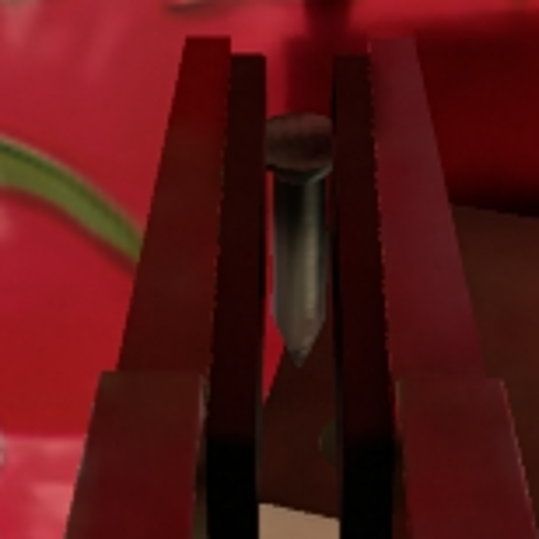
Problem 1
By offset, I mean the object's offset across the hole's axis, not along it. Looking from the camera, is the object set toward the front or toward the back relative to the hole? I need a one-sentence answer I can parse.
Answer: It is set toward the back.

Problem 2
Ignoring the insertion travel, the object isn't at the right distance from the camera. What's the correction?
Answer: Bring it closer to the camera.

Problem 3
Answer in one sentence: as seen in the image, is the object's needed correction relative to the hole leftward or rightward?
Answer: Its needed correction is rightward.

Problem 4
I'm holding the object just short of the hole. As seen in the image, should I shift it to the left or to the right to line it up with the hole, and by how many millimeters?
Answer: To the right, 5.7 mm
